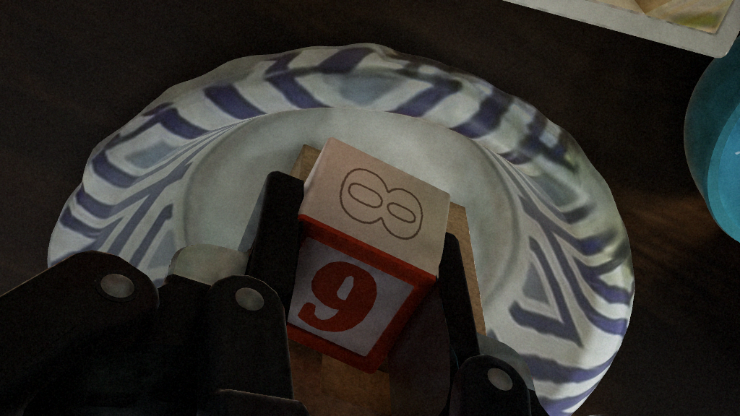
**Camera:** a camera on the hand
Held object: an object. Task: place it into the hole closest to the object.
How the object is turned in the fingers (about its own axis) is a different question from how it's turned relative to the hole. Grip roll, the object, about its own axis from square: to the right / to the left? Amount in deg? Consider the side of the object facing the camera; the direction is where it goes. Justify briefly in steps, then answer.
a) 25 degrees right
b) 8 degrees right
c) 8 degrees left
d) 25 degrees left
Across its leading end, its midline runs from (262, 271) to (383, 326)
Square in the fingers, that would run from (260, 277) to (384, 320)
So it's rolled about 8° to the left
=> c
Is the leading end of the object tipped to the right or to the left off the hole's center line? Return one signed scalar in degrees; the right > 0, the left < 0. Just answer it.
-2
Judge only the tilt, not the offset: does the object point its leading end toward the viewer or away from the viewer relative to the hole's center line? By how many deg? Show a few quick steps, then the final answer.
Leading end at (323, 299)
20 mm back along its center line: (362, 235)
If it were straight, that would be at (362, 230)
The difference has a component of 4.3 px toward the viewer
At about 2.68 px/mm, that's 4.3 / 2.68 = 1.6 mm
Its rear end leans asin(1.6 / 20) = 5° that way, so its leading end points away from the viewer
=> away, 5 degrees
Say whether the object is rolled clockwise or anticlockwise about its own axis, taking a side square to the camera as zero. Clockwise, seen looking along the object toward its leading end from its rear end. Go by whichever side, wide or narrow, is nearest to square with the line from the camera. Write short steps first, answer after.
Across its leading end, its midline runs from (262, 271) to (383, 326)
Square to the camera, that would run from (266, 264) to (381, 334)
So it's rolled about 10° anticlockwise
=> anticlockwise
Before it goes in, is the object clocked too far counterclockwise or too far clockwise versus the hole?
clockwise
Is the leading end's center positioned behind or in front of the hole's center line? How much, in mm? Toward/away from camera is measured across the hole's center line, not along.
behind, 0.9 mm
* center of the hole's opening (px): (388, 360)
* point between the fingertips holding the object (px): (344, 240)
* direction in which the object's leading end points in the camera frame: [-0.42, 0.70, 0.58]
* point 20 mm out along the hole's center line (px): (430, 294)
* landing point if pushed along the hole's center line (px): (316, 312)
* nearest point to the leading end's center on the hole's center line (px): (396, 347)
